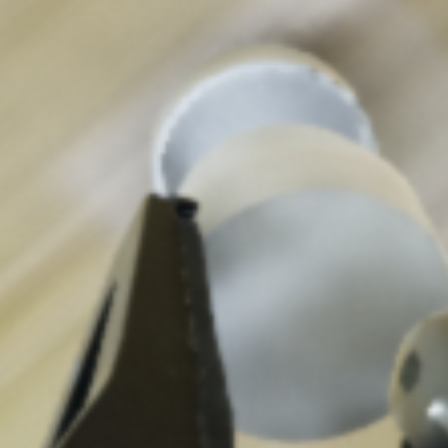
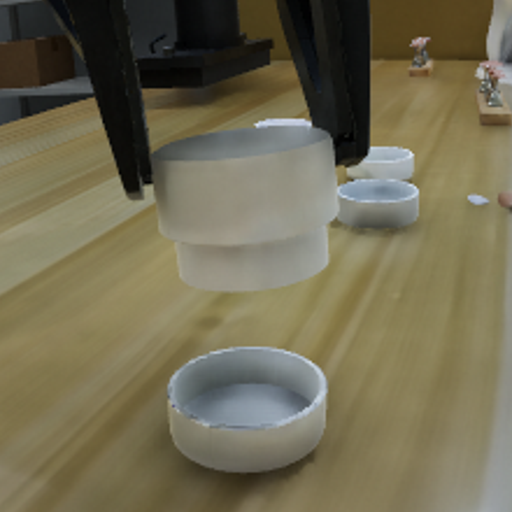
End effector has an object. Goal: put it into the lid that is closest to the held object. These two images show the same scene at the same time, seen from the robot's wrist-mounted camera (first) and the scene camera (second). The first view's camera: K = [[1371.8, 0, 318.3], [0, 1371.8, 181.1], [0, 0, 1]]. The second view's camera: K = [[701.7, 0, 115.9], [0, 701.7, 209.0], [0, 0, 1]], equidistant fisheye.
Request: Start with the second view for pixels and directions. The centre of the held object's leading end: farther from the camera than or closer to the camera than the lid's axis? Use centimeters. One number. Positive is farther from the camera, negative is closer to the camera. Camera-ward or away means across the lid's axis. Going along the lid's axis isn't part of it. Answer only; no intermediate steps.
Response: -0.18

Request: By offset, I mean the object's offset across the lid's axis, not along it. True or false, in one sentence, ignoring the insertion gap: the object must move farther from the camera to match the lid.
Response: True, it must move farther from the camera.

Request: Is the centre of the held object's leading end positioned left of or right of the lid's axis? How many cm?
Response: 0.21 cm right

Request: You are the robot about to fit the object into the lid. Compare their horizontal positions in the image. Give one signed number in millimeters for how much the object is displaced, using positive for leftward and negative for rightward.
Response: -2.1 mm

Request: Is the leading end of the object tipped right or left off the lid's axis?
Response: Right

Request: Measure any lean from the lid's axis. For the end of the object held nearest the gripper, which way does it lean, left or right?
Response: left

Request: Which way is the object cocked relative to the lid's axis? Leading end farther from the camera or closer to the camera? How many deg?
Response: 3° closer

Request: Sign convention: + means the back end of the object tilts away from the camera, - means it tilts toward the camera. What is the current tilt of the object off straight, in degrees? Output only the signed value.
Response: +3
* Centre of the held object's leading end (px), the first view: (282, 227)
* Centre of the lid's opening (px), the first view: (267, 171)
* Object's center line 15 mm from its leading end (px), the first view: (300, 284)
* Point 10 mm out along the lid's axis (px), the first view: (274, 196)
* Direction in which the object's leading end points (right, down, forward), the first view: [-0.17, -0.42, 0.89]
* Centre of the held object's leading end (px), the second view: (253, 264)
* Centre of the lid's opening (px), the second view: (246, 384)
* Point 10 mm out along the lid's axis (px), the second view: (245, 342)
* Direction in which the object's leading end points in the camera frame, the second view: [0.15, 0.96, 0.22]
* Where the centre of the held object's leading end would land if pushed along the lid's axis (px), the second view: (257, 388)
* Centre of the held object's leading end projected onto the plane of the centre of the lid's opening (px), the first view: (260, 155)
